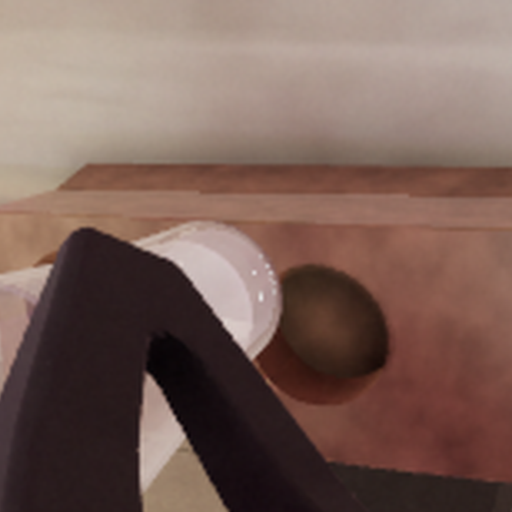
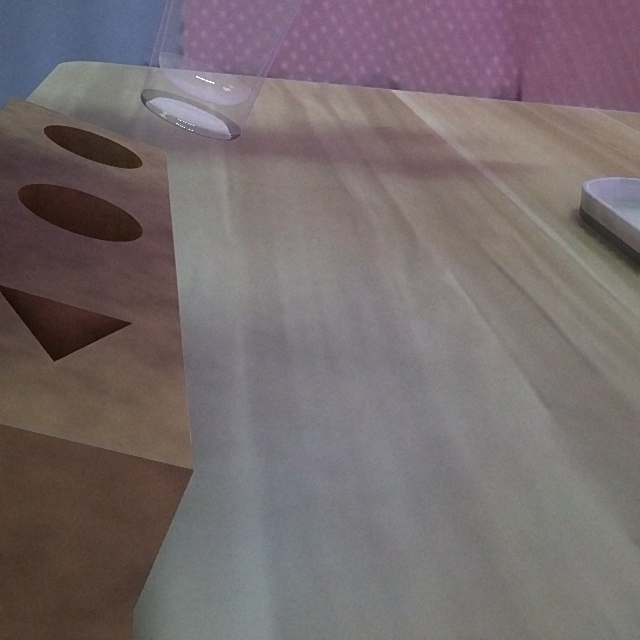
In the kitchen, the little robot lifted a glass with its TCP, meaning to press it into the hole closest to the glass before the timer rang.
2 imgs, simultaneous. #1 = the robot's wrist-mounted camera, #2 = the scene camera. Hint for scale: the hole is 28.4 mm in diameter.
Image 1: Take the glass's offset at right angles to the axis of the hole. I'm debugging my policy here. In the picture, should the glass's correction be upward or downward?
Downward
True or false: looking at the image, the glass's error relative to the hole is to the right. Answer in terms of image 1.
False
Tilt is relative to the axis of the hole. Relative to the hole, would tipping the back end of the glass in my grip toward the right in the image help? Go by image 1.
No
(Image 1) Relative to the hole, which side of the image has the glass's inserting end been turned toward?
Left
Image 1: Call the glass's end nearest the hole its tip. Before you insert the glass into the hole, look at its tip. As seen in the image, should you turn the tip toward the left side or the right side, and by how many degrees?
The right side, 2 degrees
